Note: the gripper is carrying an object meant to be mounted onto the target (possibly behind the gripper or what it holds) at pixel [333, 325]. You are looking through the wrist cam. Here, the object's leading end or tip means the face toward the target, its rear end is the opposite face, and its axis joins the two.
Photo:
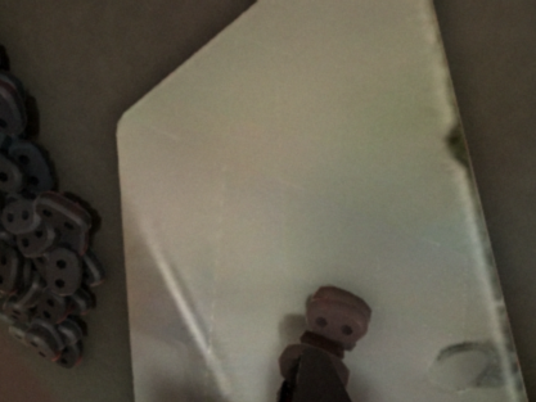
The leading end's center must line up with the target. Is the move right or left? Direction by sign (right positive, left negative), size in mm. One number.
-0.3

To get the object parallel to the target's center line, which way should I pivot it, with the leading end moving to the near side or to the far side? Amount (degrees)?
1° to the near side

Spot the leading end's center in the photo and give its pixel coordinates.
(316,362)

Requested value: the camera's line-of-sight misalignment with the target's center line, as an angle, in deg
41

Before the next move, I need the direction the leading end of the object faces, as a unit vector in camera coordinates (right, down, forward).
[0.29, -0.47, 0.83]

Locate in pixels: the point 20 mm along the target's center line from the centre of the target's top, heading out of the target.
(314,364)

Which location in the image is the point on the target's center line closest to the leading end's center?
(315,361)

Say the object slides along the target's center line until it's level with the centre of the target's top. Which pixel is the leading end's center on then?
(334,326)
